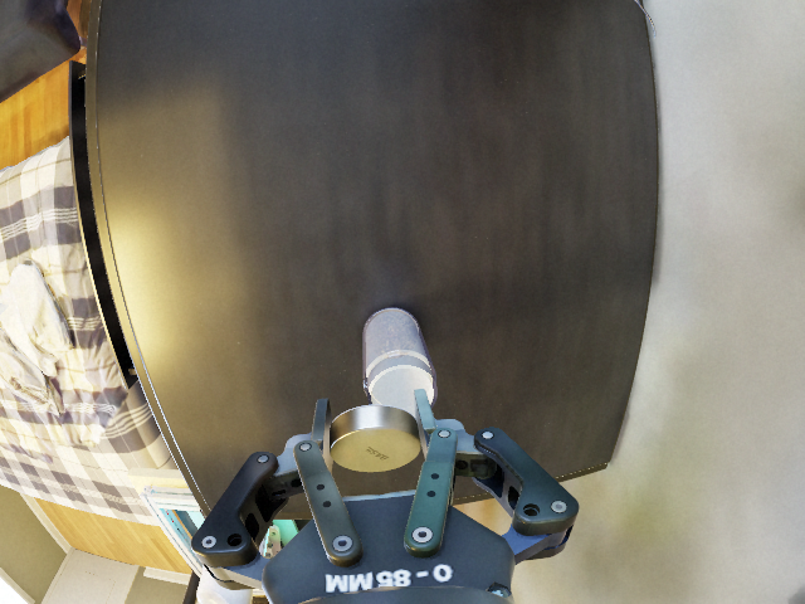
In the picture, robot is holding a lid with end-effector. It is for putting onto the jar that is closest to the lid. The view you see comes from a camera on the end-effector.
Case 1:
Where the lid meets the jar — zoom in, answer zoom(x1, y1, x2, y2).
zoom(280, 280, 480, 480)
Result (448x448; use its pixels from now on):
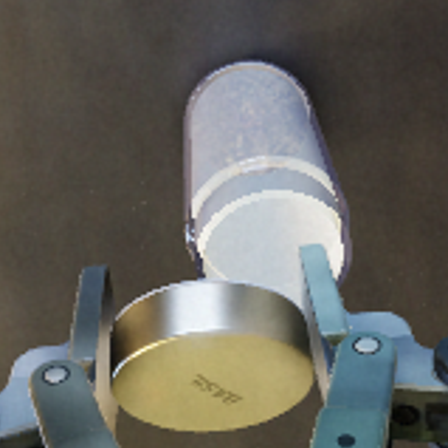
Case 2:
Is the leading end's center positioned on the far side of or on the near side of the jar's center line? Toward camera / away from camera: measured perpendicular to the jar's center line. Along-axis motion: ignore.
Far side
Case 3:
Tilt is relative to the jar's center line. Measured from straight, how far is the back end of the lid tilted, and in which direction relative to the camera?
19°, away from the camera
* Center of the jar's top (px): (269, 234)
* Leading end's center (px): (209, 336)
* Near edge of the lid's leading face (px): (198, 279)
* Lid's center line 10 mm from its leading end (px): (212, 374)
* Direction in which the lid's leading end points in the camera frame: [-0.12, -0.61, 0.78]
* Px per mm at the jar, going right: 3.8
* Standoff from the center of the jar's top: 36 mm
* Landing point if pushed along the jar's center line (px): (204, 251)
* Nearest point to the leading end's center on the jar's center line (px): (284, 317)
